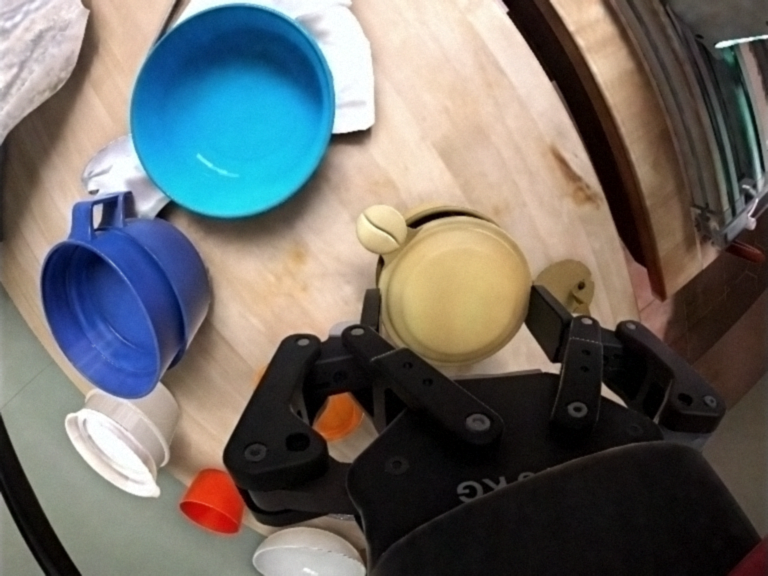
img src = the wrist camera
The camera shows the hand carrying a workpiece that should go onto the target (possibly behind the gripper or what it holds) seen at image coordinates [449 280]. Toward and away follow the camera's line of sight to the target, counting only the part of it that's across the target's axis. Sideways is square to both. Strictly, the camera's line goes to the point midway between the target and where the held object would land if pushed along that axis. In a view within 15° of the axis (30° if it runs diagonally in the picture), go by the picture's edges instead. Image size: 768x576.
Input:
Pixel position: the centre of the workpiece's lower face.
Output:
(457,296)
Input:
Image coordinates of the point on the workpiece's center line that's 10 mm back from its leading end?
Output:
(461,303)
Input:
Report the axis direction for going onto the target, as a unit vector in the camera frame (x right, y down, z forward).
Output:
[-0.01, -0.39, 0.92]
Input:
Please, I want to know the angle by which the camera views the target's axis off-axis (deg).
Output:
25
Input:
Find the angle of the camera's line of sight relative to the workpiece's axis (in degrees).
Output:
23
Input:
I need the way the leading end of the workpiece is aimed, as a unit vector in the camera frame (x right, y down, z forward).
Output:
[0.01, -0.31, 0.95]
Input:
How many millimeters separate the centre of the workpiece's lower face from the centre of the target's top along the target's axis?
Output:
5.7 mm
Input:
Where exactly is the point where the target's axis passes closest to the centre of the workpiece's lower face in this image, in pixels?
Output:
(452,284)
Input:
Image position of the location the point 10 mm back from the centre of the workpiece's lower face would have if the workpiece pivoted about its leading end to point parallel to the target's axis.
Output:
(461,305)
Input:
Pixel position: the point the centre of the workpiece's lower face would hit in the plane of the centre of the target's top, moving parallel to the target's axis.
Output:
(454,291)
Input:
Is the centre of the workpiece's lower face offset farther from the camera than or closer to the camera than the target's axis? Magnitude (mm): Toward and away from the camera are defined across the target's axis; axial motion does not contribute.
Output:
6.5 mm farther
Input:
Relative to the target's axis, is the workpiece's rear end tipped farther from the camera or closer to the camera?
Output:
Closer
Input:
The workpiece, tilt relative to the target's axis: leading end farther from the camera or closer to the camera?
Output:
Farther
